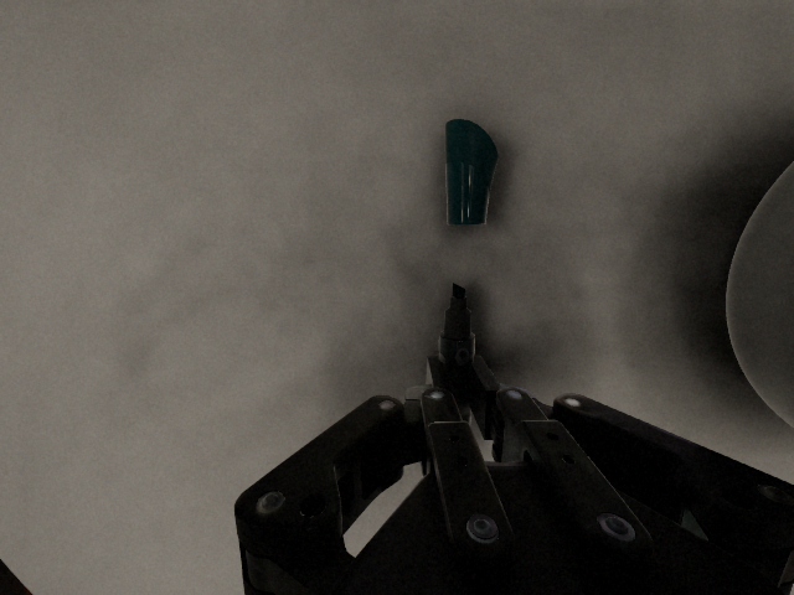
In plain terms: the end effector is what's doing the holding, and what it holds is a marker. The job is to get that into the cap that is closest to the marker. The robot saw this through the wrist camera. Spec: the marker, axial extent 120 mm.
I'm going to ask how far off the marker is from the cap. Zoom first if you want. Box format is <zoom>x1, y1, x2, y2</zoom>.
<zoom>370, 200, 530, 360</zoom>
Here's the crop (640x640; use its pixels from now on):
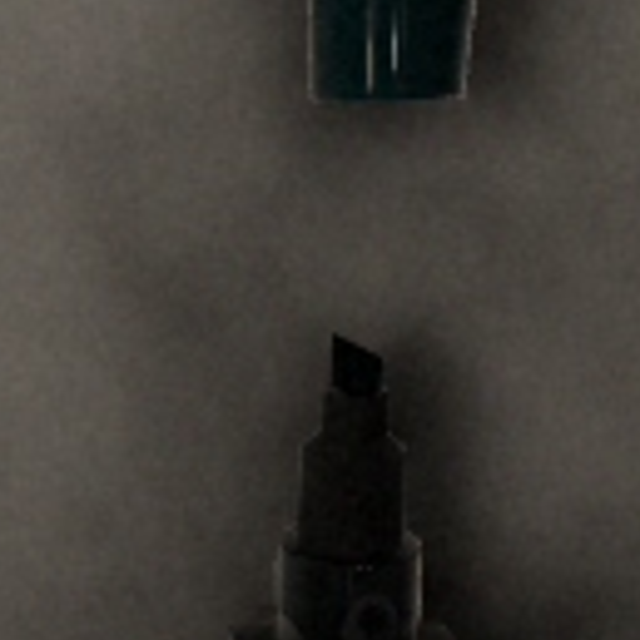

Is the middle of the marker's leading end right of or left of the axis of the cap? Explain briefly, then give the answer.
Leading end at (350, 334), cap at (386, 99)
Gap along the axis ≈ 25.6 mm
Pushed straight in, it lands at (355, 99)
Its miss has a component of 30.9 px left
Scale that way ≈ 9.45 px/mm
Offset = 30.9 / 9.45 = 3.3 mm
So: Left

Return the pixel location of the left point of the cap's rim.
(322, 100)

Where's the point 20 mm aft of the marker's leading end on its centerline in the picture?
(344, 506)

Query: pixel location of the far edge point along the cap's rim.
(386, 98)

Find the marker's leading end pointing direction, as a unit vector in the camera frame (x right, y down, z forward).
[0.00, -0.97, -0.22]

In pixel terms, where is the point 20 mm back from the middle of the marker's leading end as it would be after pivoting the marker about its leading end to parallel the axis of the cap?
(346, 505)
